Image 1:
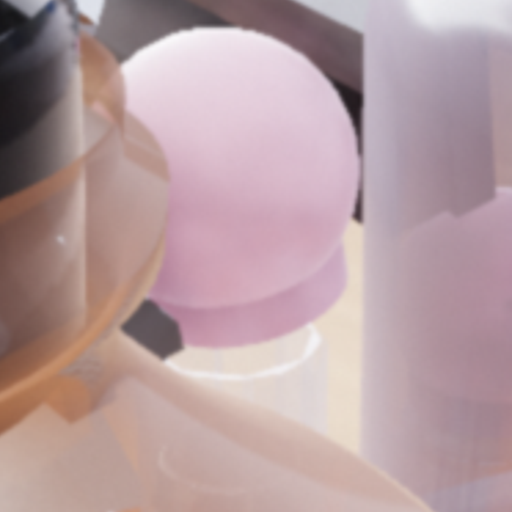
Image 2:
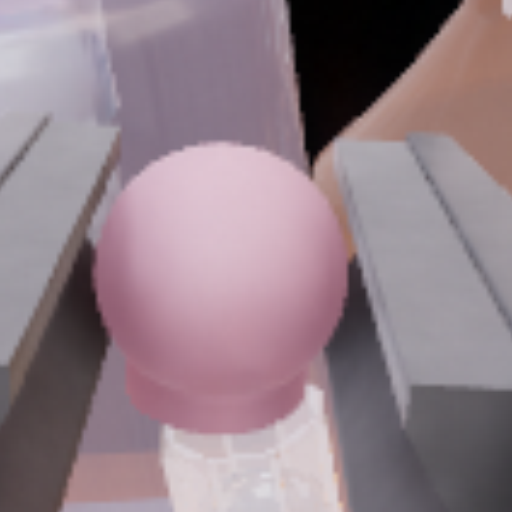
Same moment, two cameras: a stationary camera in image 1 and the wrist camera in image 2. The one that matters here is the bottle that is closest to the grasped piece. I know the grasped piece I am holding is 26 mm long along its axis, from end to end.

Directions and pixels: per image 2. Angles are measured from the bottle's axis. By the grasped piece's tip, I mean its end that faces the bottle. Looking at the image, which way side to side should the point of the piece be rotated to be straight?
Right
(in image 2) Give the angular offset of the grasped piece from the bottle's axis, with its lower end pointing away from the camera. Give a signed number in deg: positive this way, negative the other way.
+3
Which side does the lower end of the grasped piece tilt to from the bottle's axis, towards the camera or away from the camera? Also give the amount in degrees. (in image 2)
3° away
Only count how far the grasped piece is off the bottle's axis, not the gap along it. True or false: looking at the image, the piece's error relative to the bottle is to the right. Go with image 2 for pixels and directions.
False
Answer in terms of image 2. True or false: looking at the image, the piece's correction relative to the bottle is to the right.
True
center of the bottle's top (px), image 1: (230, 338)
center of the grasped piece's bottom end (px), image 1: (249, 292)
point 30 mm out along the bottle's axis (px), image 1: (225, 27)
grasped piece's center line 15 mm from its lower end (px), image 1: (213, 151)
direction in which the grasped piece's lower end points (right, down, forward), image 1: [0.22, 0.82, 0.53]
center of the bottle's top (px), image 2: (242, 412)
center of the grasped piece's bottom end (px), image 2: (215, 381)
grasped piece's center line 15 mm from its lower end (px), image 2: (222, 253)
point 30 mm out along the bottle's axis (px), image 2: (188, 149)
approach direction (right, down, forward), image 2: [0.16, 0.91, 0.38]
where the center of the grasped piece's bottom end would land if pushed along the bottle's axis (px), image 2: (222, 415)
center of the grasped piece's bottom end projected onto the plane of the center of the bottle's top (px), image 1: (249, 333)
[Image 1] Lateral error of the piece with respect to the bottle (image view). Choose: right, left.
Right
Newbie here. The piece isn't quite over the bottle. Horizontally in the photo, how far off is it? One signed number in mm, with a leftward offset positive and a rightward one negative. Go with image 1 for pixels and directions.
-1.8 mm
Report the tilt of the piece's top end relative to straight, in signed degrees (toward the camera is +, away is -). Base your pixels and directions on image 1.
+6°
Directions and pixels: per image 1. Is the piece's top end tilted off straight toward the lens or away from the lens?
Toward the lens, 6 degrees.
